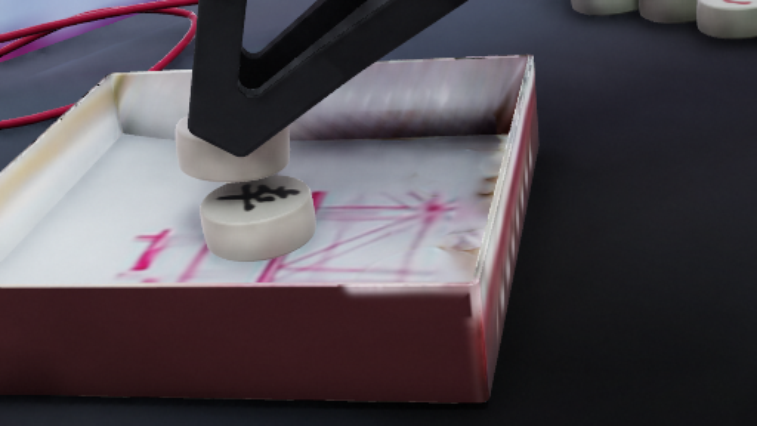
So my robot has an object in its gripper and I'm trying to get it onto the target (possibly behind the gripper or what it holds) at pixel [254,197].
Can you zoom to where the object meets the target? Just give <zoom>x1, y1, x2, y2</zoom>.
<zoom>130, 70, 390, 330</zoom>
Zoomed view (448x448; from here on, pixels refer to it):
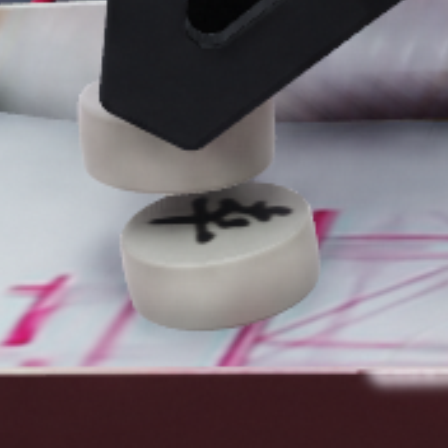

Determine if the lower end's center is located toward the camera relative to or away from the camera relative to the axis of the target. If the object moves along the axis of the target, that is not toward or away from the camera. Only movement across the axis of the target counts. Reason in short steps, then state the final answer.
Lower end at [179, 162], target at [214, 219]
Gap along the axis ≈ 5.9 mm
Pushed straight on, it lands at [186, 201]
Its miss has a component of 23.0 px away from the camera
Scale that way ≈ 2.94 px/mm
Offset = 23.0 / 2.94 = 7.8 mm
Answer: Away

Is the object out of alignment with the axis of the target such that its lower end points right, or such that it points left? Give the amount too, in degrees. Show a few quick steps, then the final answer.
Lower end at [179, 162]
10 mm back along its center line: [175, 93]
If it were straight, that would be at [167, 95]
The difference has a component of 8.4 px right
At about 7.38 px/mm, that's 8.4 / 7.38 = 1.1 mm
Its back end leans asin(1.1 / 10) = 6° that way, so its lower end points left
Answer: Left, 6°

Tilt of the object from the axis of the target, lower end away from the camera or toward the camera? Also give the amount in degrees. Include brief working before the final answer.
If it were straight, the object would be seen about 67° from end-on
It's seen about 70° from end-on
Its back end leans 70 - 67 = 3° away from the camera, so its lower end points toward the camera
Answer: Toward, 3°
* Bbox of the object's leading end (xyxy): [83, 131, 275, 197]
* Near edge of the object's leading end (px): [185, 196]
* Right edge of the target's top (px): [310, 202]
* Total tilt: 7°
